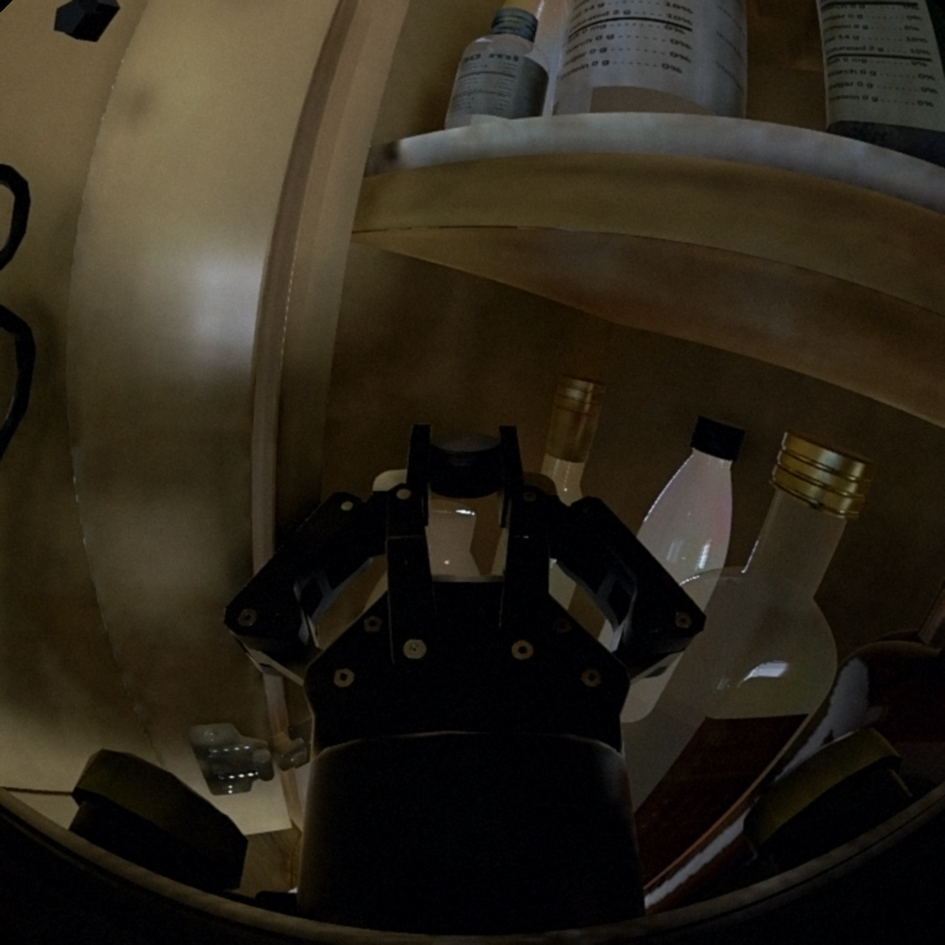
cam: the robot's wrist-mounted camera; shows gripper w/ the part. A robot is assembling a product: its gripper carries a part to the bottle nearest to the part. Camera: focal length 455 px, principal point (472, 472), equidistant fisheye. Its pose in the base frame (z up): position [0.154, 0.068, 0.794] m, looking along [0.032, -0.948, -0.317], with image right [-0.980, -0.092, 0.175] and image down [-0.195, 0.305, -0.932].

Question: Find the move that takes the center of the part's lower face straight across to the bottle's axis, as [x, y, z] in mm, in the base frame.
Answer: [4.7, 0.6, 0.0]

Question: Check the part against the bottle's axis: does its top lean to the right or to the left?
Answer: Left

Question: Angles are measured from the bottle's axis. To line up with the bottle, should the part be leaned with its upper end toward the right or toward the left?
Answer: Its upper end should be leaned toward the right.

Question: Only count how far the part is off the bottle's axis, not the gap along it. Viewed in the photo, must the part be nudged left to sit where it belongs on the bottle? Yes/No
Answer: Yes

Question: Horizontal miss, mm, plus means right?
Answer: 5 mm

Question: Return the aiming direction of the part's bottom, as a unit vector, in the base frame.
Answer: [-0.14, -0.04, -0.99]

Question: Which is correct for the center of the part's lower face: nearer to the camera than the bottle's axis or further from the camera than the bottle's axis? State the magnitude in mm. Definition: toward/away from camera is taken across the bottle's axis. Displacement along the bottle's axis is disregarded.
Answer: 0 mm

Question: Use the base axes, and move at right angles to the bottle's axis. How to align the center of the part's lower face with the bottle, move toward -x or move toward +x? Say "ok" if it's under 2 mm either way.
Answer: +x

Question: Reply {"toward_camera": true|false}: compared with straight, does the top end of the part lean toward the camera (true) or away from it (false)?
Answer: {"toward_camera": true}

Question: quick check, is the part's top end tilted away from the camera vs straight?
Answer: no

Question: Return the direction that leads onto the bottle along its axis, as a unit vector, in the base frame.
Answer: [0.00, 0.00, -1.00]

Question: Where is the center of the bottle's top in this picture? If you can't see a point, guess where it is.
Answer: (447, 511)

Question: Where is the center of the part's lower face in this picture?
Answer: (463, 484)

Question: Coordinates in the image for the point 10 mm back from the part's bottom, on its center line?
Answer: (463, 461)

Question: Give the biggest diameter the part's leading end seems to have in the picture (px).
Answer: 72

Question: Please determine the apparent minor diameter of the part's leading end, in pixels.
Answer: 27

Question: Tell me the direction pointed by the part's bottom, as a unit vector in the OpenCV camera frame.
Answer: [-0.03, 0.94, 0.35]

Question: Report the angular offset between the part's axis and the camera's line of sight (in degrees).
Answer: 68

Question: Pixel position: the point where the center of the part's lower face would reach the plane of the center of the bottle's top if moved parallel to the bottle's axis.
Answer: (458, 513)

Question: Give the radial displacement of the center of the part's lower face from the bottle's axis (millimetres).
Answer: 5
